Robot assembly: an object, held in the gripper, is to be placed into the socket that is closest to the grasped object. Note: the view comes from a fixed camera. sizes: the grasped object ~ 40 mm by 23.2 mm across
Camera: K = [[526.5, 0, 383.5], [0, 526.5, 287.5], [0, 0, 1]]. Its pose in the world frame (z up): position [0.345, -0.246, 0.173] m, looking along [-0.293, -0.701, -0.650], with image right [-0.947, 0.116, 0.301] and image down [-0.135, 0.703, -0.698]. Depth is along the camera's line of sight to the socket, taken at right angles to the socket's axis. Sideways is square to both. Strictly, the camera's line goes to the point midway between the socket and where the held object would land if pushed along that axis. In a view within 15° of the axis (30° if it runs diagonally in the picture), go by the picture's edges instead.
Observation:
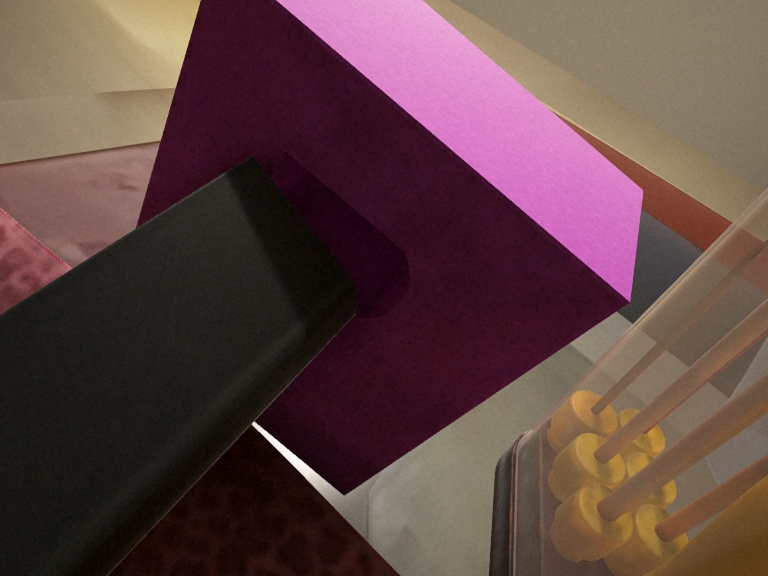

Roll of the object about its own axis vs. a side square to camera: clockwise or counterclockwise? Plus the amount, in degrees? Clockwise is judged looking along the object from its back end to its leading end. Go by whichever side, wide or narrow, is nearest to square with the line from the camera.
Clockwise, 2 degrees
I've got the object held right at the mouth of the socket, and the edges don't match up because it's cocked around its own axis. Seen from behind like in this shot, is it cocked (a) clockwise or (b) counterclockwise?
a
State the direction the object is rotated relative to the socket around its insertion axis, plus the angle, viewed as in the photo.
clockwise, 15°
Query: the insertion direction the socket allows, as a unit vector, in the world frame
[-0.54, -0.84, 0.00]
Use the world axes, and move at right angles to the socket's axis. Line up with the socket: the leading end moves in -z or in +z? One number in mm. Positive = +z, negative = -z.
-0.5
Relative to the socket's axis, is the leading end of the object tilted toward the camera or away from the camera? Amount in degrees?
Toward, 13 degrees
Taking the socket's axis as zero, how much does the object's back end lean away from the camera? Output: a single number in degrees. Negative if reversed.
13
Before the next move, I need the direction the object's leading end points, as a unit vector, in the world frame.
[-0.62, -0.76, 0.20]
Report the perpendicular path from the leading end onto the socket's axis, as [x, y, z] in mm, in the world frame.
[-4.9, 3.1, -0.5]
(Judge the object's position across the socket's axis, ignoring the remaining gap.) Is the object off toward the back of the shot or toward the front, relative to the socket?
Toward the back
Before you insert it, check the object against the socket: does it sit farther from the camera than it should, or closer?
Farther
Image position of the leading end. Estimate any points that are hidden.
(292,250)
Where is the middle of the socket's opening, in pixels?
(332,246)
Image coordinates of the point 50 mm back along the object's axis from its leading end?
(97,413)
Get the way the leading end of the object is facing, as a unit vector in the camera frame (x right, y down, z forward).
[0.56, -0.59, 0.58]
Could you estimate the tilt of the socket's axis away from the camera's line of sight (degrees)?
42 degrees
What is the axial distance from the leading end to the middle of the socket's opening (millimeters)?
8.9 mm
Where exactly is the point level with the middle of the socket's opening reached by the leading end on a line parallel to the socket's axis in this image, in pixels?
(312,232)
